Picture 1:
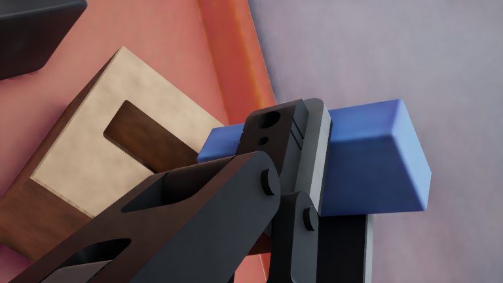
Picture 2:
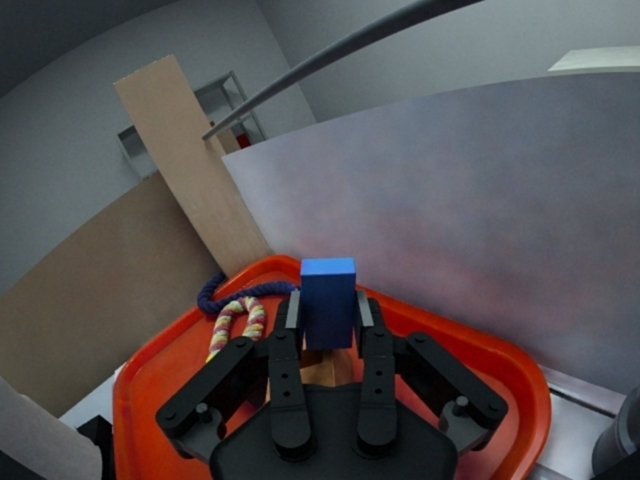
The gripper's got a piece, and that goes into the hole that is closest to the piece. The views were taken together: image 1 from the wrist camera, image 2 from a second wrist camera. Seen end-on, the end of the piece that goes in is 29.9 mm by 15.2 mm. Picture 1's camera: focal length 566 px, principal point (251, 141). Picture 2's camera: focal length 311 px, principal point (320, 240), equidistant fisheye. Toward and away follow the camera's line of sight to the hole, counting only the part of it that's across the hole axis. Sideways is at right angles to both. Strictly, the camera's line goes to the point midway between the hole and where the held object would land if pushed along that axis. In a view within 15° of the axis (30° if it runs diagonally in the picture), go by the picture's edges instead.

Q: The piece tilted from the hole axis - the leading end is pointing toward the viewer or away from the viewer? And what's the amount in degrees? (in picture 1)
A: toward, 7.2°

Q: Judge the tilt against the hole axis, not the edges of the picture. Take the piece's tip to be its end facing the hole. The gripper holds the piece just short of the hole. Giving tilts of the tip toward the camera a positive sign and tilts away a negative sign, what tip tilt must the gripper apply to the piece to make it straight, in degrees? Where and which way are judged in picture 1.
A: -7.2°

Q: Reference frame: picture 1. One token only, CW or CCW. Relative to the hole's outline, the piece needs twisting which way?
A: CCW

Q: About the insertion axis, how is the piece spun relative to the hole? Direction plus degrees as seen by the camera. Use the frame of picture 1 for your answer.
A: CW 1.6°

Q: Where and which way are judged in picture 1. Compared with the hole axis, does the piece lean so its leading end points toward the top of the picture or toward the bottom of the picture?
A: up

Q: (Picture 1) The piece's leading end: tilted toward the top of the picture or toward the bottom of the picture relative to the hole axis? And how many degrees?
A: up, 21.4°

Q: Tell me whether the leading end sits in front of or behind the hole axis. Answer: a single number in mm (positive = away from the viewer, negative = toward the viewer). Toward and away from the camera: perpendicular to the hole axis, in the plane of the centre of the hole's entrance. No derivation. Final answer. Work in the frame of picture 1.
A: 12

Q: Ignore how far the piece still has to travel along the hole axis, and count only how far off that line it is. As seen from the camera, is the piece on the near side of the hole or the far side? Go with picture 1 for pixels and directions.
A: far
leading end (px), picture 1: (225, 175)
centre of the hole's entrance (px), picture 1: (155, 146)
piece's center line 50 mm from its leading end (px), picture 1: (375, 156)
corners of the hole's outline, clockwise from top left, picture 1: (124, 98), (202, 156), (185, 195), (101, 135)
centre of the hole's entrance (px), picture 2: (301, 359)
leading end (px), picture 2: (329, 341)
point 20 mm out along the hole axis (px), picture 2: (287, 340)
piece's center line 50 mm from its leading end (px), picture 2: (327, 280)
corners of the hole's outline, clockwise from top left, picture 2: (282, 356), (322, 343), (322, 362), (280, 374)
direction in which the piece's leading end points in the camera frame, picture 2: [0.04, 0.87, 0.49]
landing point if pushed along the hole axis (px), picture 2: (332, 346)
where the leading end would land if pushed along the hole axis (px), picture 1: (214, 182)
